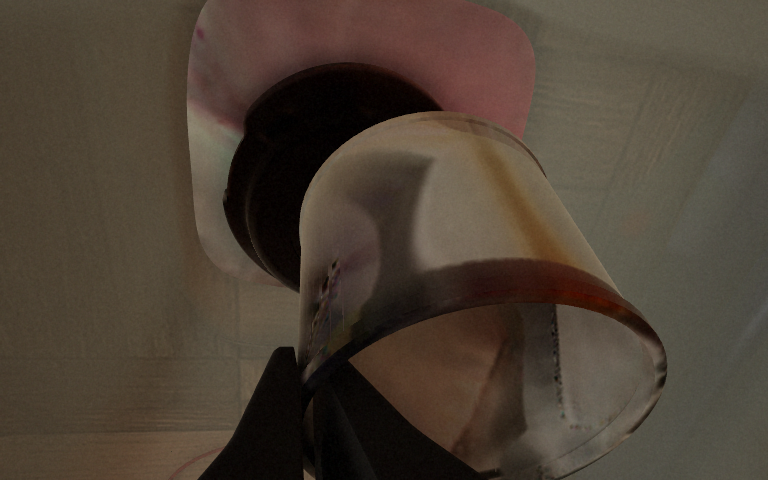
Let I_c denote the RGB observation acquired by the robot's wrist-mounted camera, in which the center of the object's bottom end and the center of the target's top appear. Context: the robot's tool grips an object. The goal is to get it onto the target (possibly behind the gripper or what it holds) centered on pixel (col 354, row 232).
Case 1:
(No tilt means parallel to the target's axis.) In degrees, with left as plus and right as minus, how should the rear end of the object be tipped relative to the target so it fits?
-2.9°
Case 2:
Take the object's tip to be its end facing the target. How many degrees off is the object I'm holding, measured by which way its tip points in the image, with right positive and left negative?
2.9°
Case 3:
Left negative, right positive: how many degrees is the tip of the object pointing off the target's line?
2.9°
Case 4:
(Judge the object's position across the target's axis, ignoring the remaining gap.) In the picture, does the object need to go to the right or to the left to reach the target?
It needs to go to the left.
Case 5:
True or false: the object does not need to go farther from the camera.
False
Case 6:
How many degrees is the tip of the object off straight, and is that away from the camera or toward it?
6.4°, toward the camera
